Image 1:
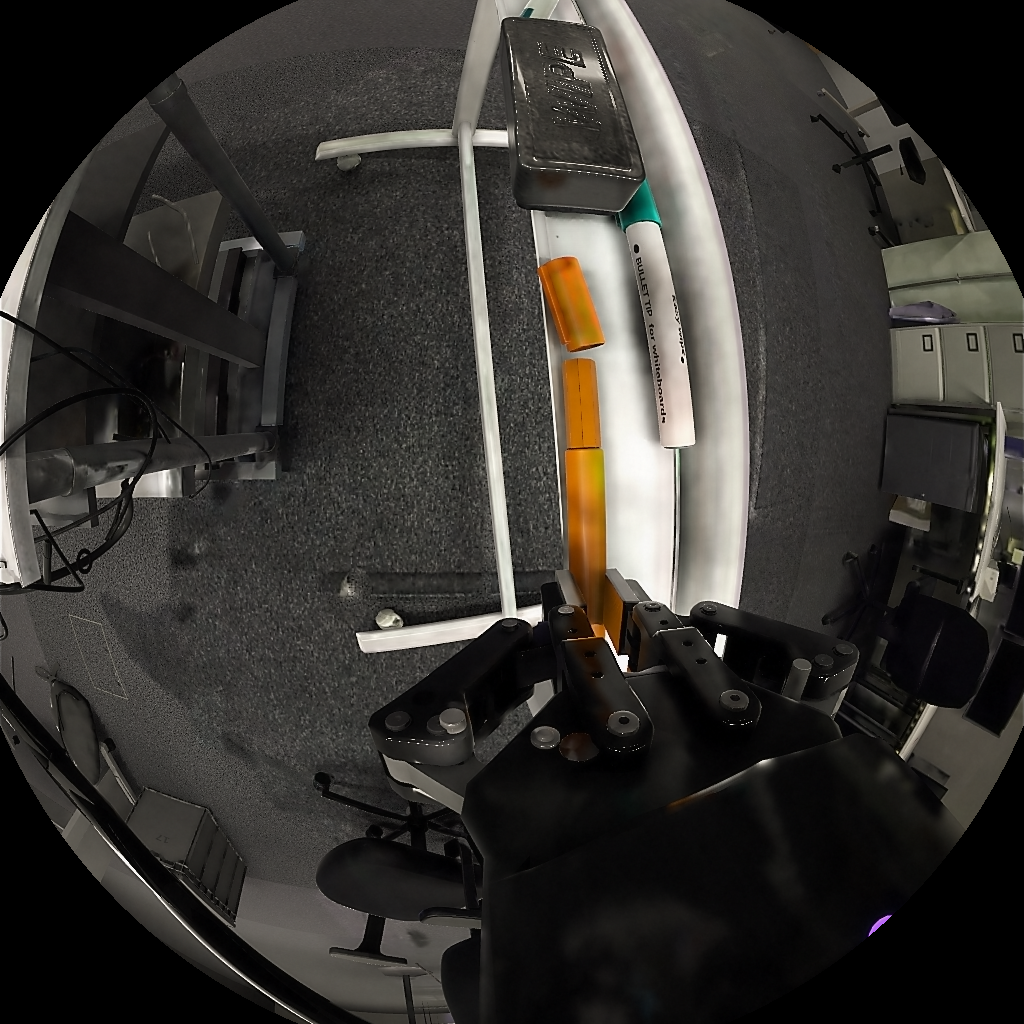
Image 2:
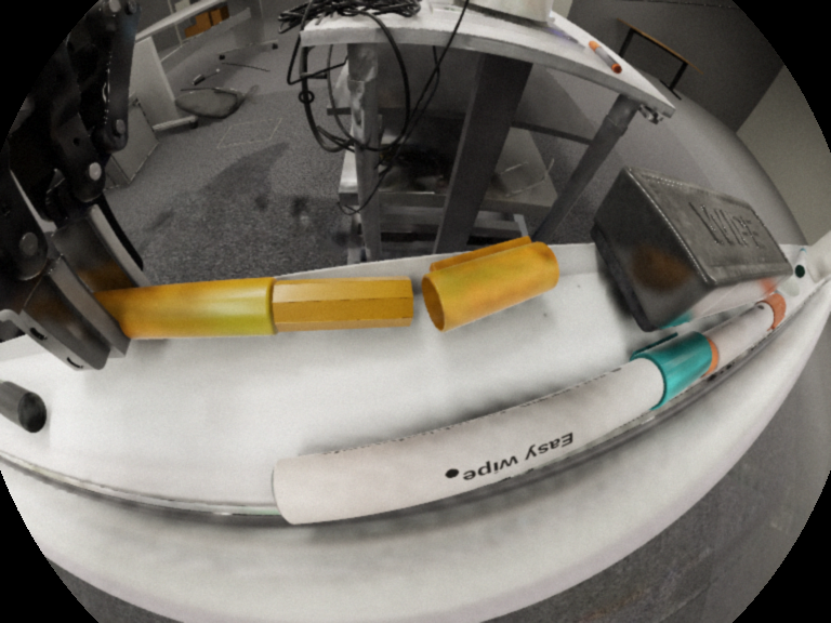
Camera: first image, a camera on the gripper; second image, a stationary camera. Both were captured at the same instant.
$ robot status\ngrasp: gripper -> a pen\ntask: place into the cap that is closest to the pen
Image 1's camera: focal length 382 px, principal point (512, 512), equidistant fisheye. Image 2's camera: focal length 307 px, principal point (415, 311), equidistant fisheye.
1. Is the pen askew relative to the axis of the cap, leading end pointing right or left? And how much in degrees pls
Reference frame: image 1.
10° right
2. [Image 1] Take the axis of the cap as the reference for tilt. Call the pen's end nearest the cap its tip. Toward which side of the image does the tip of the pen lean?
Right
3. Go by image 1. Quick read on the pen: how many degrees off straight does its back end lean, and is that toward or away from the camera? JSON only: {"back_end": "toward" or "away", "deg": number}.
{"back_end": "toward", "deg": 12}
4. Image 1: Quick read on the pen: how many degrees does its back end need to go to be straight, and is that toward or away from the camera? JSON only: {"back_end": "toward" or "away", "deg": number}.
{"back_end": "away", "deg": 12}
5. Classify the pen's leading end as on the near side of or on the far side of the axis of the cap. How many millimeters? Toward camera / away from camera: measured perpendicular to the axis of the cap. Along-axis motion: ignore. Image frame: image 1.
0.6 mm to the far side
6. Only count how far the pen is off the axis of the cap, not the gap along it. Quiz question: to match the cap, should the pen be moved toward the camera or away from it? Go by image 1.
Toward it
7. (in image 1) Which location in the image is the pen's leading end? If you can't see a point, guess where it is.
(578, 362)
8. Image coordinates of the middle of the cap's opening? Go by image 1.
(586, 347)
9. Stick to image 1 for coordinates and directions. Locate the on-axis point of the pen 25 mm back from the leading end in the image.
(582, 422)
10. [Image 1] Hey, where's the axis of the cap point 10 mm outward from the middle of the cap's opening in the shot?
(593, 370)
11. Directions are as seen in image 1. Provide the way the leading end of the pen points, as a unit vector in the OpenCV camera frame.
[-0.05, -0.99, -0.12]
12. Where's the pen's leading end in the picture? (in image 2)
(408, 300)
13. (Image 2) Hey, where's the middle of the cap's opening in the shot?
(432, 304)
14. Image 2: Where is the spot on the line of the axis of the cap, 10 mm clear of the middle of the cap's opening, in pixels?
(397, 316)
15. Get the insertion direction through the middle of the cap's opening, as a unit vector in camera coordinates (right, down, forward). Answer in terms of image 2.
[0.93, -0.31, 0.21]
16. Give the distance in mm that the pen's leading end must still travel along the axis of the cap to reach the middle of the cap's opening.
5.1 mm
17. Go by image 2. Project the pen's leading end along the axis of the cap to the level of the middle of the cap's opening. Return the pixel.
(425, 295)
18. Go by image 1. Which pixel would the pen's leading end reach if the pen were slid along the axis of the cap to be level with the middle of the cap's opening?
(575, 350)
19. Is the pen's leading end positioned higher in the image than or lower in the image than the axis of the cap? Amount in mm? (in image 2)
2.9 mm higher
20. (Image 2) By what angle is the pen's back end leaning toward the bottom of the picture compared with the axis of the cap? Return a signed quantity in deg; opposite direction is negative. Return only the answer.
-16
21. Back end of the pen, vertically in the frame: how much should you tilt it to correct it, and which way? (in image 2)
16°, down
